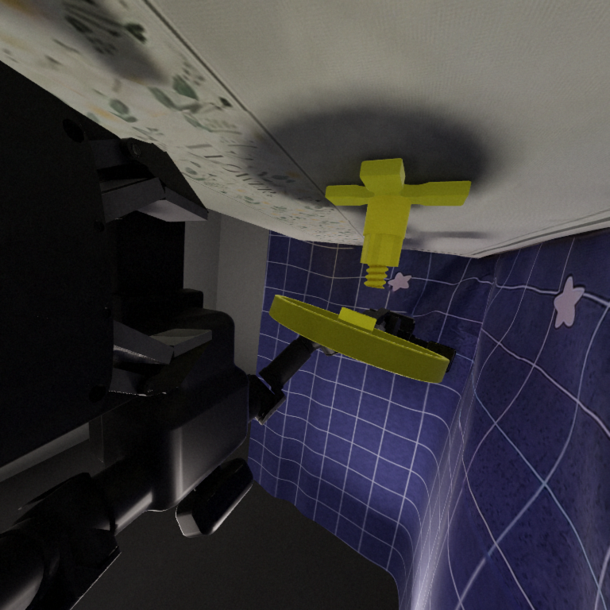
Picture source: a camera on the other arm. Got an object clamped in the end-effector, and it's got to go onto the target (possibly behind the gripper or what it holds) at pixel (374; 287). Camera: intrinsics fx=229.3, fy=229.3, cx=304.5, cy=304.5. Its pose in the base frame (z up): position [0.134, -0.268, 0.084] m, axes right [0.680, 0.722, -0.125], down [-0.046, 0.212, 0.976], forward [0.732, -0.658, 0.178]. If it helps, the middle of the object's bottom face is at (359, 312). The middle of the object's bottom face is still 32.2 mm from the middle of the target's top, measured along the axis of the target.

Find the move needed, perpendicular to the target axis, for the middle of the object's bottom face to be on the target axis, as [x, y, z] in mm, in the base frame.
[-1.3, 13.9, 0.0]
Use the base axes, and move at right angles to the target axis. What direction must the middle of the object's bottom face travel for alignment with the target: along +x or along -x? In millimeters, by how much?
Can't tell exactly from this view: somewhere between 3 mm -x and 7 mm +x. A closer look or another angle would help.
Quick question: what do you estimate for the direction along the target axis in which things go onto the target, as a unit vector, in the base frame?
[0.00, 0.00, -1.00]
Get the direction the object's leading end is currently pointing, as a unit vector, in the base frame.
[0.25, 0.08, -0.97]
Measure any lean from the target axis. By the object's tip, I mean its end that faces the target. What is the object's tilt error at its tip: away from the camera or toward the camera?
The tip is off by 11° away from the camera.
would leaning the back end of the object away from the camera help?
yes
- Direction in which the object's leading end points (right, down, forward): [0.34, -0.94, -0.04]
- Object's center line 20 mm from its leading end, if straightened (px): (356, 329)
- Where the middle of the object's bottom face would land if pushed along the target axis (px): (364, 285)
